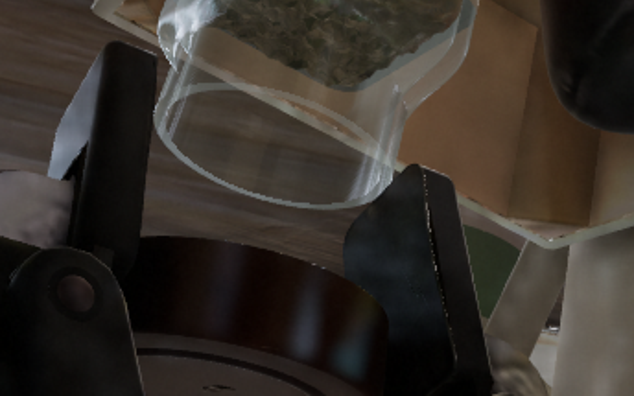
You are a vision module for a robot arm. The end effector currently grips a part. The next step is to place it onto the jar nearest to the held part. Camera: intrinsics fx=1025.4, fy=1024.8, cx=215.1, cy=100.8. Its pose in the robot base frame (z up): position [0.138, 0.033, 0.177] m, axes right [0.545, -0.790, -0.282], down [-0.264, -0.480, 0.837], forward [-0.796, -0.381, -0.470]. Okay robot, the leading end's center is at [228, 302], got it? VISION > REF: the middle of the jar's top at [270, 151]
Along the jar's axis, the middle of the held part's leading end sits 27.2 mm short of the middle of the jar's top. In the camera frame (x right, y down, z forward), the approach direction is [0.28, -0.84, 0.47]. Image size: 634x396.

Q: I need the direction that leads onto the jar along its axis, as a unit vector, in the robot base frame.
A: [0.00, 0.00, -1.00]
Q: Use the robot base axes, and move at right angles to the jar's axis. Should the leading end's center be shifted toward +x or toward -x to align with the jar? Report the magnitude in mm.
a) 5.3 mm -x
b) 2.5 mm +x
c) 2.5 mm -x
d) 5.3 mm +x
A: a
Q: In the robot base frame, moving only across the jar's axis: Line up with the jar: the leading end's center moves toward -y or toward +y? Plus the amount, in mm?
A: 2.5 mm -y
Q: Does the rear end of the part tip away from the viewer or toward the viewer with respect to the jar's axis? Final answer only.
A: toward
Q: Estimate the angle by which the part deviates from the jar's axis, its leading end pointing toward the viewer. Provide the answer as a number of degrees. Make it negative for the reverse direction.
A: -2
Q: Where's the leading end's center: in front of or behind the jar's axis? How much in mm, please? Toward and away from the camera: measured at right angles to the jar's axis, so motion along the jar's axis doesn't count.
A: 5.8 mm in front
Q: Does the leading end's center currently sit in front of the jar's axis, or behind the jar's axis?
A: in front
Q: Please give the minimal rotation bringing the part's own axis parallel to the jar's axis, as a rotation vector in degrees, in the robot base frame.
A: [-5, -5, 0]
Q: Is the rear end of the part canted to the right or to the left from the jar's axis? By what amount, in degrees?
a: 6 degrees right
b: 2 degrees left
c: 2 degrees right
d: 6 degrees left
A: a
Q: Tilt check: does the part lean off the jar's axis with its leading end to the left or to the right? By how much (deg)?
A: 6 degrees left
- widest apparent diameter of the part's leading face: 320 px
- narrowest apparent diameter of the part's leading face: 108 px
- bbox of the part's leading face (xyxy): [73, 235, 388, 356]
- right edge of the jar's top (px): [390, 186]
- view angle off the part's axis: 71 degrees
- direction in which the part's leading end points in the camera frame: [0.17, -0.85, 0.50]
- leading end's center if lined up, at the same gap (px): [222, 313]
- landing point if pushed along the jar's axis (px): [278, 135]
